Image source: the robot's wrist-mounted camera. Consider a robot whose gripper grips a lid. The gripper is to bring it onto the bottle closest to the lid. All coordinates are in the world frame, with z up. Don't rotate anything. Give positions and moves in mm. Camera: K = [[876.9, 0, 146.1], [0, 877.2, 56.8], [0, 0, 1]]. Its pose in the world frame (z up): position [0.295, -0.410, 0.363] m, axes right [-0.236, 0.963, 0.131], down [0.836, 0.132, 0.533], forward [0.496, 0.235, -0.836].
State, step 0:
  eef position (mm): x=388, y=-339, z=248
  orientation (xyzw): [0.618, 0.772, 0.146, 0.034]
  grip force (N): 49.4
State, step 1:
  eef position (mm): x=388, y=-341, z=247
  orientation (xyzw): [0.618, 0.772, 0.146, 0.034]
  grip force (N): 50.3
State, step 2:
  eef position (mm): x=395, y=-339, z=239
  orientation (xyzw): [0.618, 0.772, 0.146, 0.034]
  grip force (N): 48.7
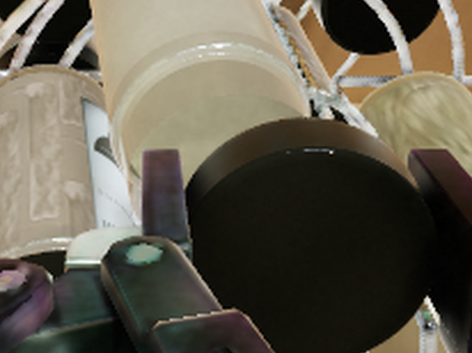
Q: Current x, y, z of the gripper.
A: x=395, y=-339, z=239
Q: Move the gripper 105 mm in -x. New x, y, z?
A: x=290, y=-339, z=239
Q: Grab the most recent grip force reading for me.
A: 48.7 N
